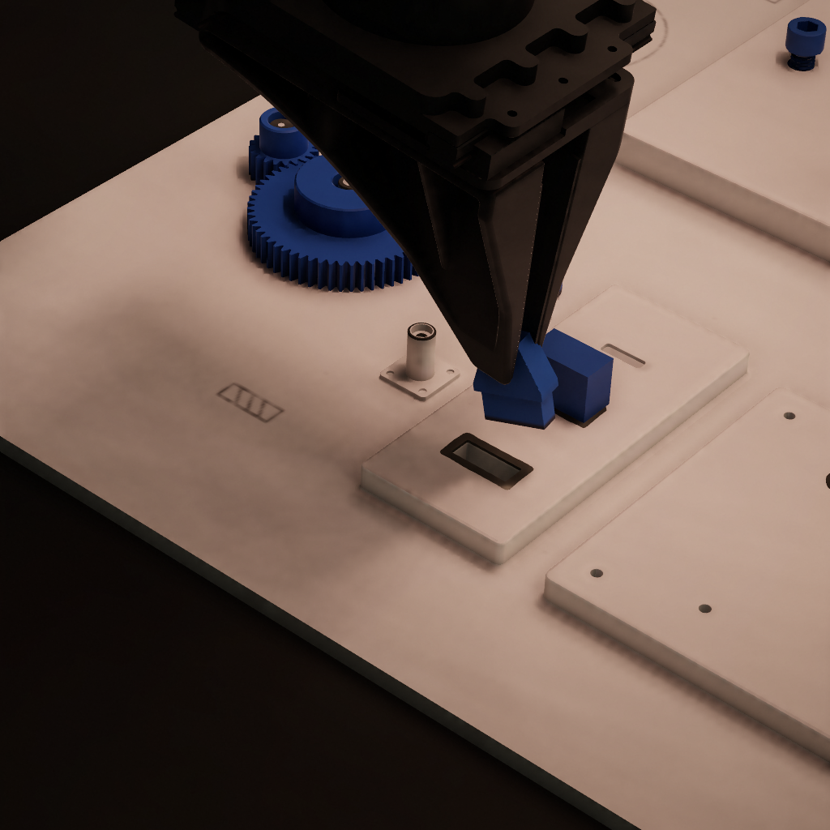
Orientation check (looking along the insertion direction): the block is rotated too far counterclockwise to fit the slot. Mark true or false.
True
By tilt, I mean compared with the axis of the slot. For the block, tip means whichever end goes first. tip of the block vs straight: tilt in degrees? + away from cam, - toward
-7°
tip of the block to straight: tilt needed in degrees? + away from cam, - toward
+7°
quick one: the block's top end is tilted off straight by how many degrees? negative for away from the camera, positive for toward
-7°
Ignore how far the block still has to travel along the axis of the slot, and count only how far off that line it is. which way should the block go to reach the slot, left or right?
left
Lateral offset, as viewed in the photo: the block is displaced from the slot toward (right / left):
Right
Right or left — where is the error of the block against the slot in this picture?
Right
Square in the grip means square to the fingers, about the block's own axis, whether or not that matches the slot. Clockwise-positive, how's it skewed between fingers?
-11°
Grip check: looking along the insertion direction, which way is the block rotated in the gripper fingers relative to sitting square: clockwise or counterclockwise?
Counterclockwise
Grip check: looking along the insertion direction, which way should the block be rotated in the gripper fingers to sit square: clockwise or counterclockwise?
Clockwise
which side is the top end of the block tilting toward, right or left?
left
